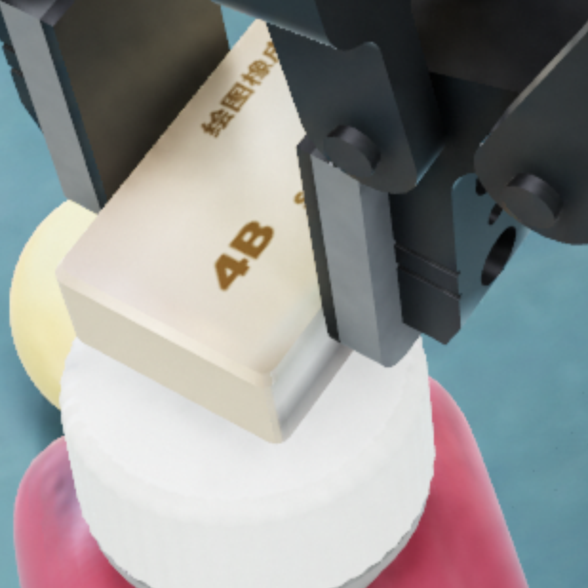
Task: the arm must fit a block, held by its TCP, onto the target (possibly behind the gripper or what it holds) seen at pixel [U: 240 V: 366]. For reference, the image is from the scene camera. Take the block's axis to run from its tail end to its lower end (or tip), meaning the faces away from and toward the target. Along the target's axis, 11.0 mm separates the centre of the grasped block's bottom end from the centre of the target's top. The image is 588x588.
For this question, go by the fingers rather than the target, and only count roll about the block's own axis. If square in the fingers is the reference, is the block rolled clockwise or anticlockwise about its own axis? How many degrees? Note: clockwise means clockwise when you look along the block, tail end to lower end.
0°

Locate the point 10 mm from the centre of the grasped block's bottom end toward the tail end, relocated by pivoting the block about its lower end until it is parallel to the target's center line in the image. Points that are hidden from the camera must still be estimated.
x=282, y=170

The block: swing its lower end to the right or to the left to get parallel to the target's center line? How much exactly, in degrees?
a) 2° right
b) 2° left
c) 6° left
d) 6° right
b

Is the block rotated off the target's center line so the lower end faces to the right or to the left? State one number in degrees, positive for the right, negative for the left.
+2

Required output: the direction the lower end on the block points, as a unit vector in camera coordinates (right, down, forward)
[0.09, 0.53, 0.84]

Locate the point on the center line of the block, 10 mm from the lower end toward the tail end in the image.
x=281, y=185

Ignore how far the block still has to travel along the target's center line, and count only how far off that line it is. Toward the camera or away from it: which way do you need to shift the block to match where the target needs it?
Toward

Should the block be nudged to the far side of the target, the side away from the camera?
No

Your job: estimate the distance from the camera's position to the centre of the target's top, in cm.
26.6 cm

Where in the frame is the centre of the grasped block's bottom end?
x=290, y=237

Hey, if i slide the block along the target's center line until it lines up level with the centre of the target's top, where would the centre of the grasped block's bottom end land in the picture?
x=299, y=307

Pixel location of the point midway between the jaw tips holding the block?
x=275, y=182

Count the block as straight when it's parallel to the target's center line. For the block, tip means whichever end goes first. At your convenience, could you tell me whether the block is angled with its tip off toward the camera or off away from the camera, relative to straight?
Away

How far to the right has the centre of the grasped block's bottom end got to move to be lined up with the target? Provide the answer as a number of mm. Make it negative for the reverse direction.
-7

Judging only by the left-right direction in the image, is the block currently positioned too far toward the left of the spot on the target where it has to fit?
No
